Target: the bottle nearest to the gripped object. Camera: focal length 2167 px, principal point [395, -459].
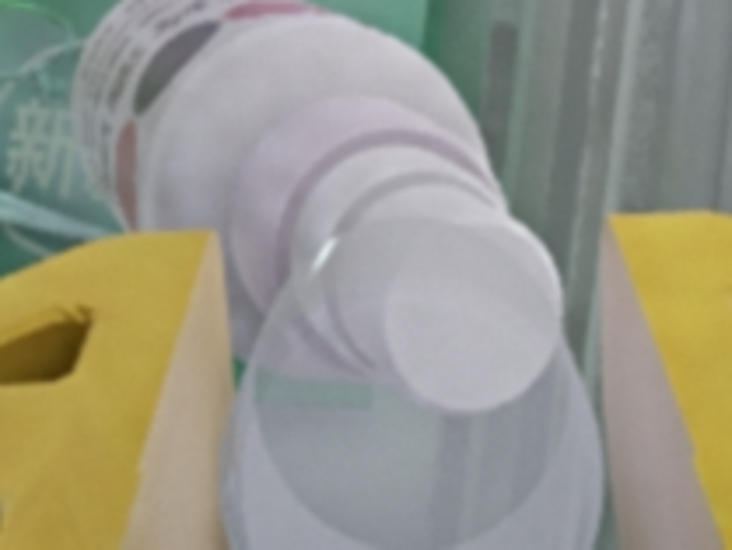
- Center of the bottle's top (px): [472, 315]
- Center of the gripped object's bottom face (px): [411, 381]
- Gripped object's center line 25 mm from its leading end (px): [411, 481]
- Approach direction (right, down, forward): [-0.23, 0.13, 0.96]
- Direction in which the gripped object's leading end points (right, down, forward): [0.01, 0.22, 0.98]
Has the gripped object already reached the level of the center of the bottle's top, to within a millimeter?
No
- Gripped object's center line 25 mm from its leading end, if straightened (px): [557, 530]
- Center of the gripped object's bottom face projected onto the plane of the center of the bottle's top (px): [322, 290]
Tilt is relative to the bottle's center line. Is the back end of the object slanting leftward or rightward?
It slants leftward.
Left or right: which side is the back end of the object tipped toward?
Left
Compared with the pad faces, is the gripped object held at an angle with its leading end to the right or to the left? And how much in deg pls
0°
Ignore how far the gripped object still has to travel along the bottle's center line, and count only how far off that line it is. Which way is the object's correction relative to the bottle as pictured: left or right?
Right
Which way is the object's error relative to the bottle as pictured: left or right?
Left
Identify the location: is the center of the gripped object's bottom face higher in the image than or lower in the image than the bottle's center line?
Higher
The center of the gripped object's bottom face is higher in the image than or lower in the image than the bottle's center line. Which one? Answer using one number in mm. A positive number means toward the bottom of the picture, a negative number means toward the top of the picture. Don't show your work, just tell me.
-2.0
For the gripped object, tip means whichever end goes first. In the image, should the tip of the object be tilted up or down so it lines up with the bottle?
up
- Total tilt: 14°
